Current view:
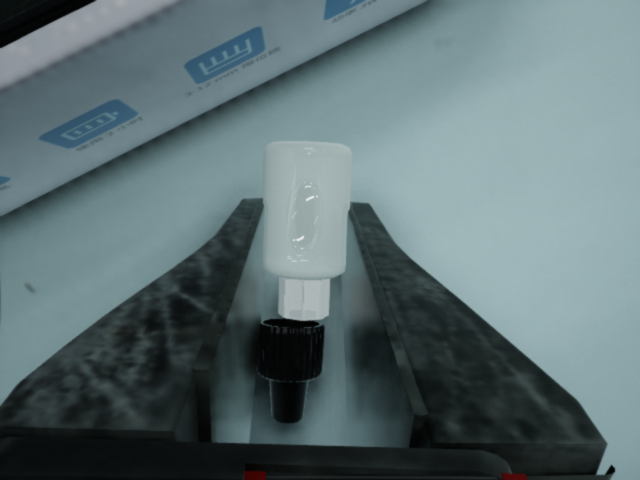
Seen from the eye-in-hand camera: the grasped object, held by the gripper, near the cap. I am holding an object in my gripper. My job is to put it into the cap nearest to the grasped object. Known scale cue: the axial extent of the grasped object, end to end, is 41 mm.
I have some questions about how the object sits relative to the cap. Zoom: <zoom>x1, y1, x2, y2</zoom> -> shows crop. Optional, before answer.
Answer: <zoom>130, 130, 400, 400</zoom>
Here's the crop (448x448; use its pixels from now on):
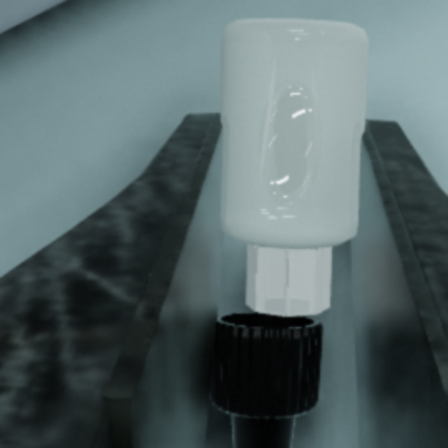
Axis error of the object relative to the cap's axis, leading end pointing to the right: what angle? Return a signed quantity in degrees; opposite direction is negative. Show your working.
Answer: Leading end at (288, 305)
30 mm back along its center line: (293, 99)
If it were straight, that would be at (296, 100)
The difference has a component of 2.9 px to the left
At about 6.92 px/mm, that's 2.9 / 6.92 = 0.4 mm
Its back end leans asin(0.4 / 30) = 1° that way, so its leading end points to the right
=> +1
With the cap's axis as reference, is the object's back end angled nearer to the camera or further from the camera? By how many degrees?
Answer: 6° nearer
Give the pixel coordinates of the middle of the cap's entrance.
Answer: (267, 320)
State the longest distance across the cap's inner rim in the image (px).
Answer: 94
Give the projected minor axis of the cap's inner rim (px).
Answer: 15
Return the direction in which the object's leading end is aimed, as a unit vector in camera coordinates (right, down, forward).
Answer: [-0.03, 0.99, 0.11]
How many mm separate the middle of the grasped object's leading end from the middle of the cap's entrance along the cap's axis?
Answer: 2.2 mm
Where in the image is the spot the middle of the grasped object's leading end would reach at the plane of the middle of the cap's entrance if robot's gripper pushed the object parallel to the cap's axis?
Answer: (287, 320)
